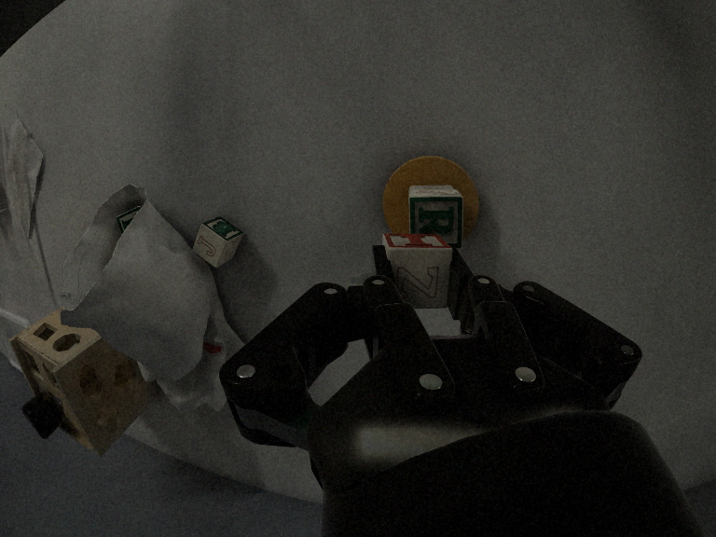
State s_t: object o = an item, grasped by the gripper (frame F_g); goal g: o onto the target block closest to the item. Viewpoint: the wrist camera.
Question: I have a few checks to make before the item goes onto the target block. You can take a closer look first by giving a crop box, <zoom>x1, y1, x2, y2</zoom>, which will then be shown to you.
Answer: <zoom>310, 120, 520, 330</zoom>
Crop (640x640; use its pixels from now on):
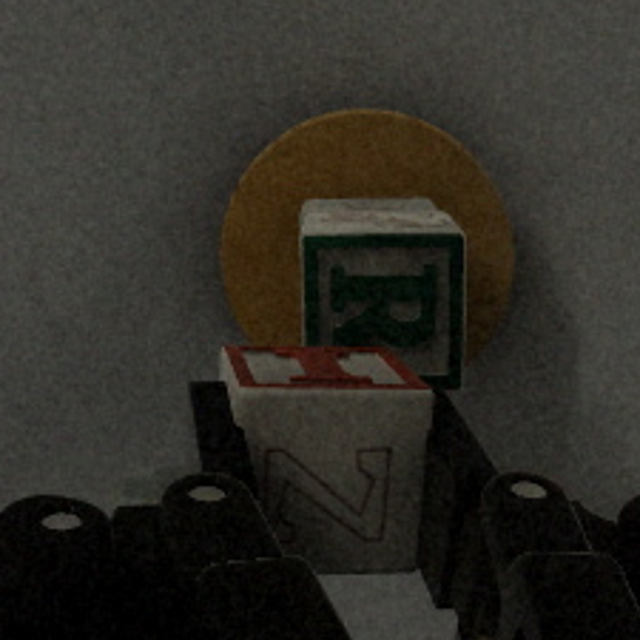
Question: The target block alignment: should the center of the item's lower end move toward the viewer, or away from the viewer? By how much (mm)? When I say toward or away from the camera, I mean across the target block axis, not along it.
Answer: 18.7 mm toward
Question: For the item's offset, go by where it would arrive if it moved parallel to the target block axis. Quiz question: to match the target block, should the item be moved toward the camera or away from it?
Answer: Toward it
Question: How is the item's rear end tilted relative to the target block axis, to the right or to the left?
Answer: Right
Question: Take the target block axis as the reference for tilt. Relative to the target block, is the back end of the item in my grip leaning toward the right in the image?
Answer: Yes
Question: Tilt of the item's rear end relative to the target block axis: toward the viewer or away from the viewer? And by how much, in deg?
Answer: 1° toward
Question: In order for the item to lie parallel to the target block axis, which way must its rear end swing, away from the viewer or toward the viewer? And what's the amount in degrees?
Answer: 1° away
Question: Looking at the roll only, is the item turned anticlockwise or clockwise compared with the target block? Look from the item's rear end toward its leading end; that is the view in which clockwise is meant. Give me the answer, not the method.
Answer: Clockwise
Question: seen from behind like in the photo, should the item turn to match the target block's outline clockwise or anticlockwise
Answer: anticlockwise
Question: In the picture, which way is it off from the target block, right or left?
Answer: left
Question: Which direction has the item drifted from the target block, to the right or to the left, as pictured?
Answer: It has drifted to the left.
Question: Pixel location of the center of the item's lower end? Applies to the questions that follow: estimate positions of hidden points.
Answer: (302, 428)
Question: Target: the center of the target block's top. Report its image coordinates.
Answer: (384, 313)
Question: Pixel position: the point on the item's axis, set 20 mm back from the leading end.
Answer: (321, 464)
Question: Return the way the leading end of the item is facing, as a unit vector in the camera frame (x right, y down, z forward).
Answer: [-0.01, -0.31, 0.95]
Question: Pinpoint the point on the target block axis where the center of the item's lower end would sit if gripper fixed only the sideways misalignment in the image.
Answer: (386, 325)
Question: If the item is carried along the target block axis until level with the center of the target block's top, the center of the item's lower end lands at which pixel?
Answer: (304, 411)
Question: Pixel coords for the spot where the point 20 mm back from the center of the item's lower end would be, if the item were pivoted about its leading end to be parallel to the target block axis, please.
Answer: (297, 468)
